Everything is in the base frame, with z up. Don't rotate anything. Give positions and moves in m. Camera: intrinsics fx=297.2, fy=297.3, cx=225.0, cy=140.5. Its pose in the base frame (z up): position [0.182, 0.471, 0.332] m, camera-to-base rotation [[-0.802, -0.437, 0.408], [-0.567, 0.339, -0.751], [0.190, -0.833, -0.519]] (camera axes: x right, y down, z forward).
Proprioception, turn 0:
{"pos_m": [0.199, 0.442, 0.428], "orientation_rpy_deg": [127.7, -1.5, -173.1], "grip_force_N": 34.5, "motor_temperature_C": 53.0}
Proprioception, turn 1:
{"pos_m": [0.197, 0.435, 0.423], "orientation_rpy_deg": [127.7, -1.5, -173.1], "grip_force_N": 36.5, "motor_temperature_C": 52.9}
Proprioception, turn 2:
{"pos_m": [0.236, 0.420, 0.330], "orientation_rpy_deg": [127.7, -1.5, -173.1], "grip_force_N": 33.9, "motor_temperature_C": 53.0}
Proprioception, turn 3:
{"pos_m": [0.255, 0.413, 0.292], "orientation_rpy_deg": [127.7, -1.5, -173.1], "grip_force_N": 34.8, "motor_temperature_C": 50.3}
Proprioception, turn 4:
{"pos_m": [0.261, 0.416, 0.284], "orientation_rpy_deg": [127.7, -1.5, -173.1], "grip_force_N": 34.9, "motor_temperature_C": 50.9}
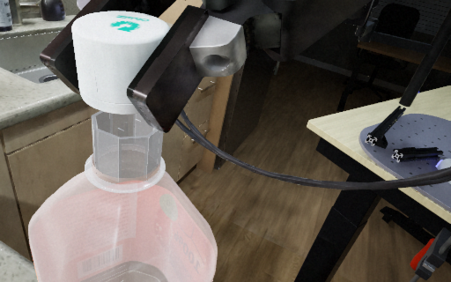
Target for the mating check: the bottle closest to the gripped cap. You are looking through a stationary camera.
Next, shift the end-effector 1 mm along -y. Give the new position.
[0.261, 0.415, 0.284]
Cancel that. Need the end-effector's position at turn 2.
[0.236, 0.420, 0.330]
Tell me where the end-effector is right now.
[0.261, 0.416, 0.284]
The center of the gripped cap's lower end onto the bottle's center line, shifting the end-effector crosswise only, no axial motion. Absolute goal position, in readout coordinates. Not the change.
[0.261, 0.416, 0.284]
